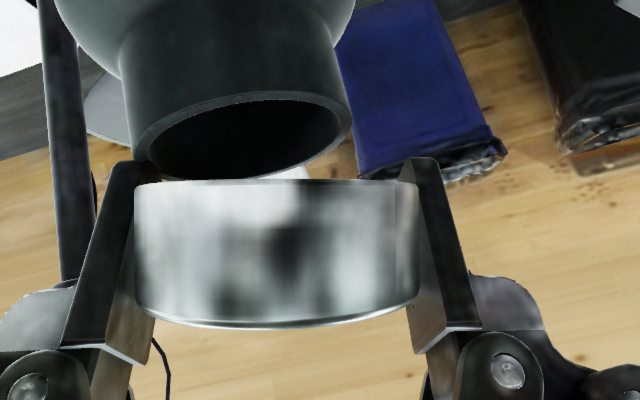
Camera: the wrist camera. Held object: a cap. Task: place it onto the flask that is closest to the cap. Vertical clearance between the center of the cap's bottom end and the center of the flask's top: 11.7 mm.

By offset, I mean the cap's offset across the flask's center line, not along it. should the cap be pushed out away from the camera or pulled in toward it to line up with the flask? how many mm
pushed out away from the camera, 4.2 mm

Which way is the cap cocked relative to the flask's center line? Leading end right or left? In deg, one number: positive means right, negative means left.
12

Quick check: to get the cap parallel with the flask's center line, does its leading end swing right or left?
left

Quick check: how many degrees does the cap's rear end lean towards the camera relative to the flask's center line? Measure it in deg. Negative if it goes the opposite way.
-13

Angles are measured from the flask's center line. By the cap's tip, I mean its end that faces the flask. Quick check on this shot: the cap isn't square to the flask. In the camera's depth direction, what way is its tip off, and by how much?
Toward the camera, 13°
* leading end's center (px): (281, 187)
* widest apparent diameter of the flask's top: 225 px
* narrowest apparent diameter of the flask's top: 86 px
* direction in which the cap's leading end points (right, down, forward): [-0.01, -1.00, 0.02]
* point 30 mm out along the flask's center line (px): (277, 278)
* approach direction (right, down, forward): [-0.23, -0.95, 0.21]
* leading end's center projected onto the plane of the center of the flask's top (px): (269, 137)
